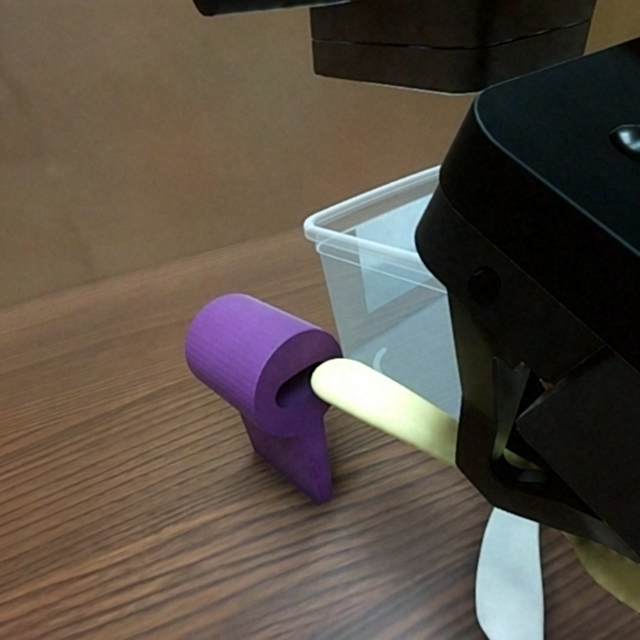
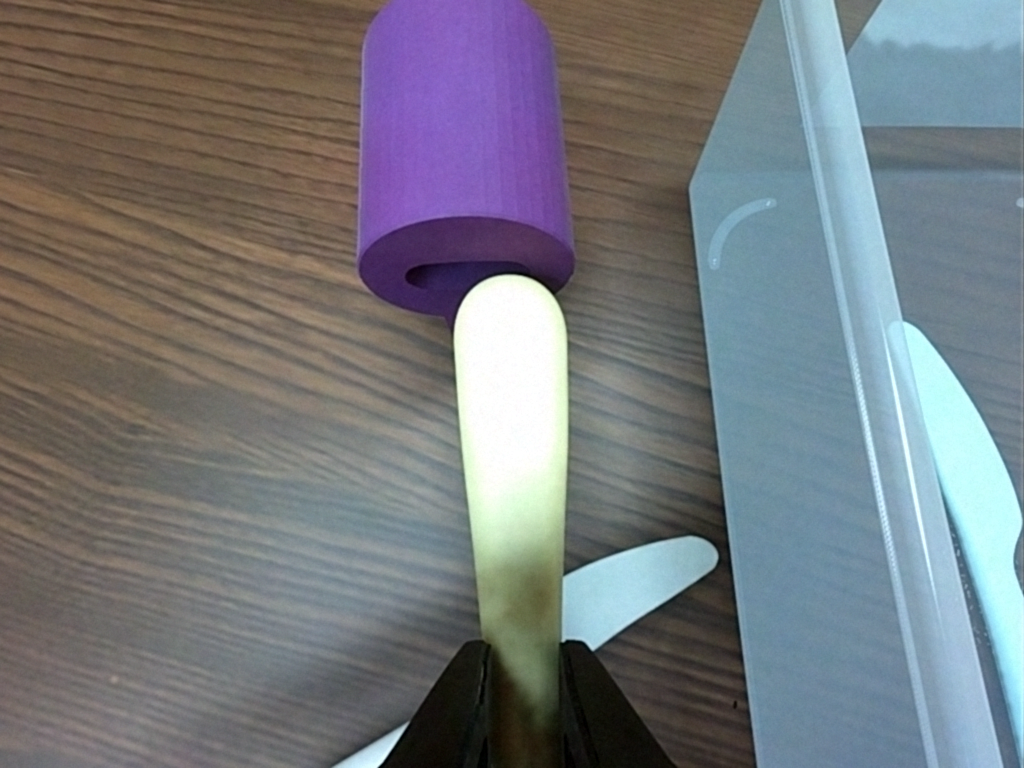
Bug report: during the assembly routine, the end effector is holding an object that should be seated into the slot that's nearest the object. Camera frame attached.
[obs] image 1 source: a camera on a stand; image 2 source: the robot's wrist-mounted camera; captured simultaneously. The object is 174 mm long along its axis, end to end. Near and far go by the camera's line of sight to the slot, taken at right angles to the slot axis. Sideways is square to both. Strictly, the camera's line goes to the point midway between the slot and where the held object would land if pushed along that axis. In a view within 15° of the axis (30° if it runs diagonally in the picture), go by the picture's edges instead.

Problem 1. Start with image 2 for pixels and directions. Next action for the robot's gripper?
Move the object 8.3 mm to the left and 3.5 mm further from the camera. Then push it straight in.
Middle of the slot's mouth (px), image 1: (302, 384)
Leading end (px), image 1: (321, 369)
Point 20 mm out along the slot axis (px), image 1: (337, 405)
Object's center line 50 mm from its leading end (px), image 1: (424, 425)
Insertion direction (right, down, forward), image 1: [-0.66, -0.29, 0.69]
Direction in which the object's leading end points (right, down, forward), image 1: [-0.65, -0.28, 0.71]
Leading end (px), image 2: (507, 277)
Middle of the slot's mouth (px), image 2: (468, 276)
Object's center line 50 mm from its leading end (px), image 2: (519, 526)
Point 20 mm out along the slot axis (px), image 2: (471, 364)
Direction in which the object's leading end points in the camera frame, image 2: [-0.05, -0.96, 0.29]
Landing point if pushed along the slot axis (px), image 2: (506, 266)
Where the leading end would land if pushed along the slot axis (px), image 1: (316, 367)
